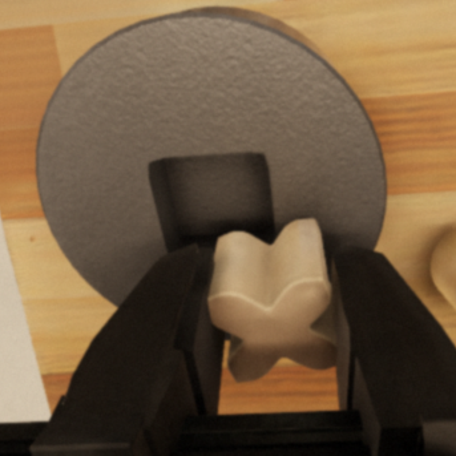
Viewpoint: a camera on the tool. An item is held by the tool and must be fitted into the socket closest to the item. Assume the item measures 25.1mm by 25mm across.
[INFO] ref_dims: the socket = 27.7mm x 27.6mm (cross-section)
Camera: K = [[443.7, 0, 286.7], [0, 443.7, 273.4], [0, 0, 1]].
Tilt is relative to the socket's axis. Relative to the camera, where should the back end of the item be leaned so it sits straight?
Toward the camera
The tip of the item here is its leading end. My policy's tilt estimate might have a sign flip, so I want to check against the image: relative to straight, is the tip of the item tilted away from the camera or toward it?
The tip is tilted toward the camera.
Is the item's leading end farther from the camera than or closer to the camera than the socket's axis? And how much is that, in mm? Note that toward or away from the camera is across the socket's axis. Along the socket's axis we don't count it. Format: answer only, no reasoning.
Farther, 11.9 mm
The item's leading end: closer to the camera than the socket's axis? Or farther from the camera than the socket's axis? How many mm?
Farther, 11.9 mm
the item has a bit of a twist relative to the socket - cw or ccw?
ccw
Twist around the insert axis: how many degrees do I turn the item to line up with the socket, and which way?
7.6°, clockwise
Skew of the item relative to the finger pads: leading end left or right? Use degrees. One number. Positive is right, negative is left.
-0.1
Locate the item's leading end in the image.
(276, 266)
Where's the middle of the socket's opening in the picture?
(215, 211)
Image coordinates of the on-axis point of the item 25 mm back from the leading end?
(276, 333)
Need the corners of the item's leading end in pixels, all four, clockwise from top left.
(214, 233), (317, 213), (333, 296), (241, 312)
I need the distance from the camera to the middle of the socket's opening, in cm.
10.8 cm
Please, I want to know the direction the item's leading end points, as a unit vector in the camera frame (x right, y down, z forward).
[-0.01, -0.56, 0.83]
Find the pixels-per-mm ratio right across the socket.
4.2
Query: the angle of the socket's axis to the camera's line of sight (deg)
25.9°
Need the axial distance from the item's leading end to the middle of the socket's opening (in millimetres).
2.1 mm
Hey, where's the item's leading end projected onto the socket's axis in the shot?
(214, 215)
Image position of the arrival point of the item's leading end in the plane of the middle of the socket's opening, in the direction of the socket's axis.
(276, 262)
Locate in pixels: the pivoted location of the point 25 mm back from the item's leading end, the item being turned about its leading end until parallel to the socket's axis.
(276, 330)
